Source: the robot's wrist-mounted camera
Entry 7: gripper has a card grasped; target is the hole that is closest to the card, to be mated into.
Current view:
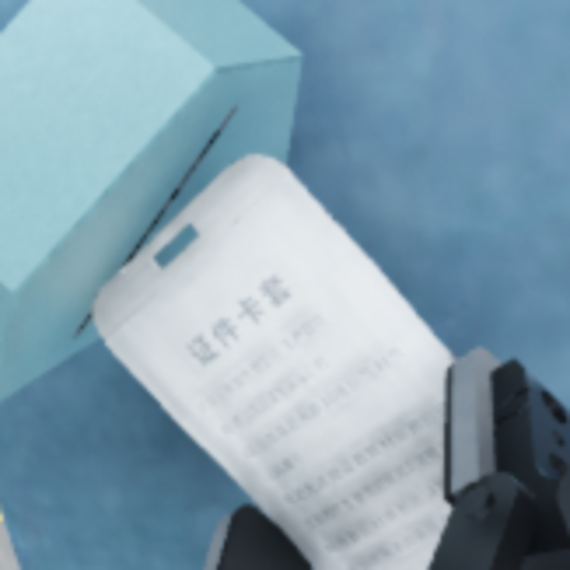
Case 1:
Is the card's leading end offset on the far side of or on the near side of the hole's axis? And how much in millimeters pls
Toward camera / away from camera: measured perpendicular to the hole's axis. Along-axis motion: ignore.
Hard to tell from this view: probably between 14 mm to the near side and 0 mm. I'd look again from closer, or from another side.
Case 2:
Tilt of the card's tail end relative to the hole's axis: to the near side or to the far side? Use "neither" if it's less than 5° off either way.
Far side
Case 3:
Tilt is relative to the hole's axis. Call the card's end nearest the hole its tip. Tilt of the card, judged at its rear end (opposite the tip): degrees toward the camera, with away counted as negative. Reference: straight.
-9°
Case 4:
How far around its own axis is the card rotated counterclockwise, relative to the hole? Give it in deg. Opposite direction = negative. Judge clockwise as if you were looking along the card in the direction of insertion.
4
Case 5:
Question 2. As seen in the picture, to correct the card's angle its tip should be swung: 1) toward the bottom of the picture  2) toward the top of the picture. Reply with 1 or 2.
1
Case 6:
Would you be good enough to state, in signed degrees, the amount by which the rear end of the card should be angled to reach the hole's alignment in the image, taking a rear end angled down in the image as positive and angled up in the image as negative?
-6°
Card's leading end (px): (160, 230)
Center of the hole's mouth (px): (148, 231)
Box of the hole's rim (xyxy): [81, 118, 227, 328]
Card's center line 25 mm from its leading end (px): (245, 324)
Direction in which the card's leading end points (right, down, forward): [-0.67, -0.74, -0.06]
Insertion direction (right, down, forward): [-0.75, -0.66, 0.09]
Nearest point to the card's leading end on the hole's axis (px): (162, 243)
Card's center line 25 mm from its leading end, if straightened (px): (255, 314)
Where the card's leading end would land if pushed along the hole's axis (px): (145, 218)
